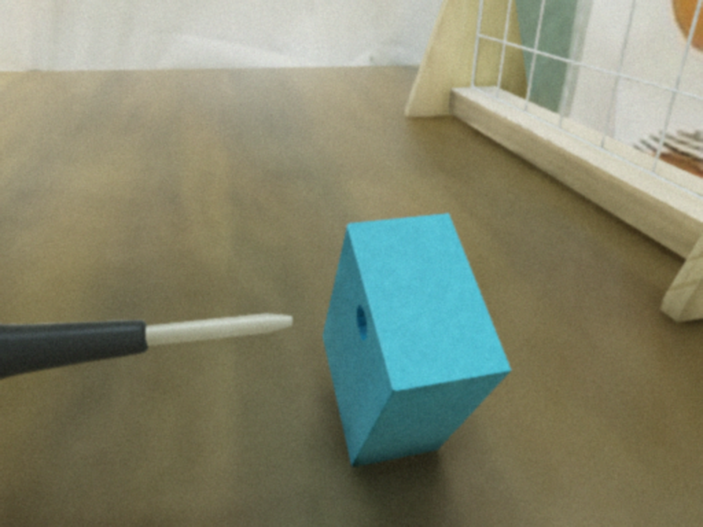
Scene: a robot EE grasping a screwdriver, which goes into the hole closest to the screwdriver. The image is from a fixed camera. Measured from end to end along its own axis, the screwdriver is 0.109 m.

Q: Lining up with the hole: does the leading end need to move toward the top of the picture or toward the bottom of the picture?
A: down
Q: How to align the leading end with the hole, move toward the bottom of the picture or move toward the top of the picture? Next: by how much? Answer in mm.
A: down, 2.9 mm
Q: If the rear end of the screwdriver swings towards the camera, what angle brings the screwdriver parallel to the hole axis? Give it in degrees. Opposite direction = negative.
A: 5
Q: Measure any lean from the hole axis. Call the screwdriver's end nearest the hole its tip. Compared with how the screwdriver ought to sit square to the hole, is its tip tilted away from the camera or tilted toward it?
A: Toward it
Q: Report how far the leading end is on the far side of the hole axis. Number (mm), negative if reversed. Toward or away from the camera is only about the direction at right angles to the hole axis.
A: 1.8
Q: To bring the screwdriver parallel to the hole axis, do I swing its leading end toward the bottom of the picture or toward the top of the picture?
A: up
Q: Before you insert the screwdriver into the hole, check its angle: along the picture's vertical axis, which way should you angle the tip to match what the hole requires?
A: Up
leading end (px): (292, 320)
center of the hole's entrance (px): (361, 322)
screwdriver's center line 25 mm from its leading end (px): (187, 331)
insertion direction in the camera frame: [0.96, -0.11, 0.24]
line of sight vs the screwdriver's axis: 87 degrees
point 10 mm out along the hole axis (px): (322, 328)
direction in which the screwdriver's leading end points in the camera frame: [0.98, -0.09, 0.16]
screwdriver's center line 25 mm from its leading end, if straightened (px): (186, 335)
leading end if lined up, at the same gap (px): (294, 332)
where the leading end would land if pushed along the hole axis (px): (358, 311)
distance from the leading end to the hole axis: 3.4 mm
